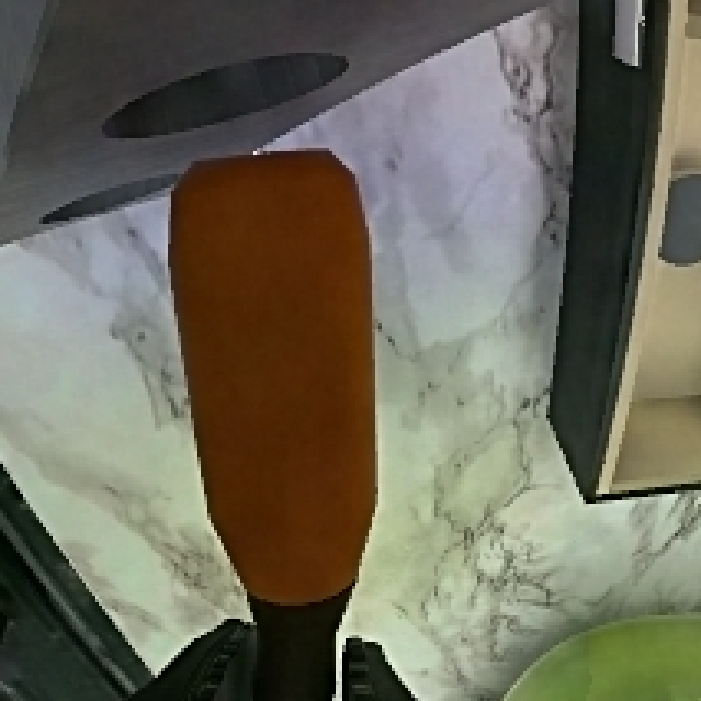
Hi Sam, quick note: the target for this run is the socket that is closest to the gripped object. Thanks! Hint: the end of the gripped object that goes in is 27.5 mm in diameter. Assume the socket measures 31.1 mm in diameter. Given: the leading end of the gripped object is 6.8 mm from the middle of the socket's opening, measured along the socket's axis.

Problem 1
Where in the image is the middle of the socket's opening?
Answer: (225, 97)
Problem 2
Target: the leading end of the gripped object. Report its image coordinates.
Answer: (262, 151)
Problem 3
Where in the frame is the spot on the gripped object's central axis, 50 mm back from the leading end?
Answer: (281, 487)
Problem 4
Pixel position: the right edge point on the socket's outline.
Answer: (349, 66)
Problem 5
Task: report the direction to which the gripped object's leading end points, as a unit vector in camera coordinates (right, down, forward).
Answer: [-0.04, -0.89, -0.46]
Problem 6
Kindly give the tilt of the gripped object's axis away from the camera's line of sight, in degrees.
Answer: 89.9°
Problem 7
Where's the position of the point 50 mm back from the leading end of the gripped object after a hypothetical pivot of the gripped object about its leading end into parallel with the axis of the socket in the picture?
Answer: (356, 492)
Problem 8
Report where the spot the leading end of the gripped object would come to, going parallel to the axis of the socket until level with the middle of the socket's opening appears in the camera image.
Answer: (249, 104)
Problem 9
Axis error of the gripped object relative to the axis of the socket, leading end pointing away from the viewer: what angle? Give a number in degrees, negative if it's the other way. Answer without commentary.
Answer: -7.8
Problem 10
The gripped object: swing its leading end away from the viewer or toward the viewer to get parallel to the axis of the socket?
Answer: away
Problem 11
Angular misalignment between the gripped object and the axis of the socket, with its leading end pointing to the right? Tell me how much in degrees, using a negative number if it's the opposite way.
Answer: 12.4
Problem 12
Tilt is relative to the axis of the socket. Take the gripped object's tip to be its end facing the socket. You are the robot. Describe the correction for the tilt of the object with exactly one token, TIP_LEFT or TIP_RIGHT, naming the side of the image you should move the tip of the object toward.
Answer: TIP_LEFT
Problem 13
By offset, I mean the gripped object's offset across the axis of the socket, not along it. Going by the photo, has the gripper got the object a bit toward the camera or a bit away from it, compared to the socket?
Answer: A bit away from the camera, 8 mm.
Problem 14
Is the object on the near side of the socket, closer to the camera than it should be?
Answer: No
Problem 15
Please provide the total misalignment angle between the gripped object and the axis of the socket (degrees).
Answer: 14.6°
